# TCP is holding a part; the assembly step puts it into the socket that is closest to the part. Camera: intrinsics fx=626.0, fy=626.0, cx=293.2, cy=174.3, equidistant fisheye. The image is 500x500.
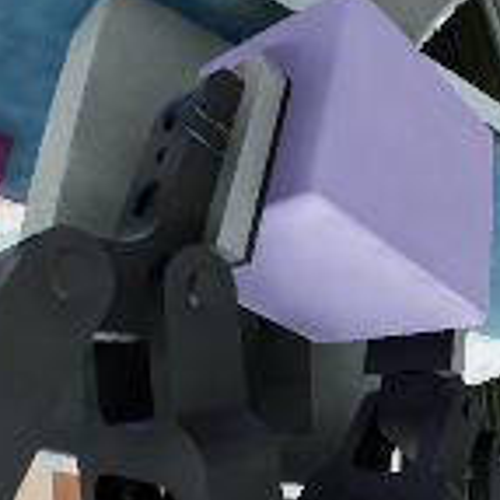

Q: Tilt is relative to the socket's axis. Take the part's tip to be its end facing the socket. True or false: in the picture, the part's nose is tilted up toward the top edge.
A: True

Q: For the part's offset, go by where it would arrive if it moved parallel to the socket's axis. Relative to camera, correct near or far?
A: Near

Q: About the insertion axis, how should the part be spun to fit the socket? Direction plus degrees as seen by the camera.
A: CCW 6°

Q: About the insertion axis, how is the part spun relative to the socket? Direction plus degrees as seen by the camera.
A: CW 6°

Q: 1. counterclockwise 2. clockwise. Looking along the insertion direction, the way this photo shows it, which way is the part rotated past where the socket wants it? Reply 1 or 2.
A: 2

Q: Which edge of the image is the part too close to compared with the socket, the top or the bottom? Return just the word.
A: top

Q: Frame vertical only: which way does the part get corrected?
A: Toward the bottom

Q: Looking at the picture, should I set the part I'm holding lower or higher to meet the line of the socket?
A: lower
